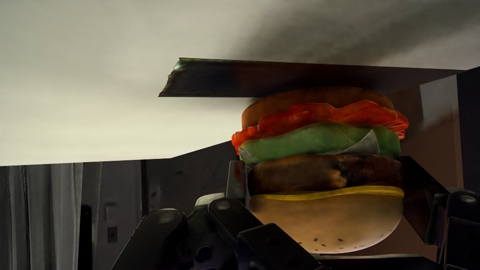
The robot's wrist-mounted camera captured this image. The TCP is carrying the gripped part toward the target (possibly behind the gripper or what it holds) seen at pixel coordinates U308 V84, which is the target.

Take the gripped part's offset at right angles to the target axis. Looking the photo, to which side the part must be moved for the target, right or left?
Left
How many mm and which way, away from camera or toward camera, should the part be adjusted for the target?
27.6 mm toward the camera.
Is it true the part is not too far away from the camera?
No
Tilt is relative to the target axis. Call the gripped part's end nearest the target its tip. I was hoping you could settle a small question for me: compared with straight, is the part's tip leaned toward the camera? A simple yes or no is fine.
No
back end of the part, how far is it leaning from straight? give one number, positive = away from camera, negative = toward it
-8.2°
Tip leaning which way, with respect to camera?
Away from the camera.
